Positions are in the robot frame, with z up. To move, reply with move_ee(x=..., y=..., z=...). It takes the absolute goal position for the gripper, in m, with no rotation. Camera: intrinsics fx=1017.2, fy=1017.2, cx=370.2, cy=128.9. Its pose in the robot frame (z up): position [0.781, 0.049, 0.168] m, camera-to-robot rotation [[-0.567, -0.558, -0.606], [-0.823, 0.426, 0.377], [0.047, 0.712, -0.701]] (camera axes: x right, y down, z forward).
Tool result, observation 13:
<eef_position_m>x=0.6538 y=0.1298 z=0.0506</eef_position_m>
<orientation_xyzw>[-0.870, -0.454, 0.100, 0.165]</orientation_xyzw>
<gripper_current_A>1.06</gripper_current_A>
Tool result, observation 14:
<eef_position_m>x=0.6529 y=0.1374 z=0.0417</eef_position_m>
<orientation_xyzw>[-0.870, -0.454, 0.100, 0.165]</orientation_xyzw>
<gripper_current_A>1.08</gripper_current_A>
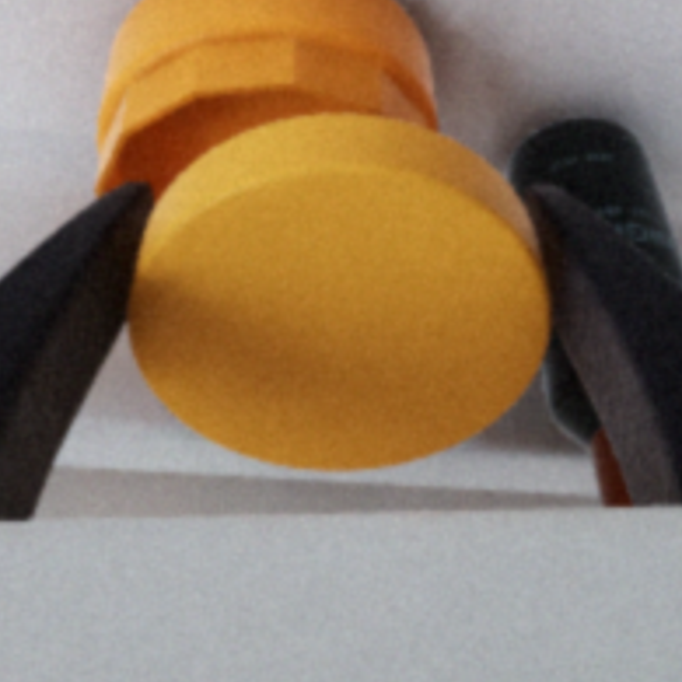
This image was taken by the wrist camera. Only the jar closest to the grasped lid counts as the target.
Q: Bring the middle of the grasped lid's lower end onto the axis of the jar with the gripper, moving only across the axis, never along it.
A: move_ee(x=0.6610, y=0.1486, z=0.0417)
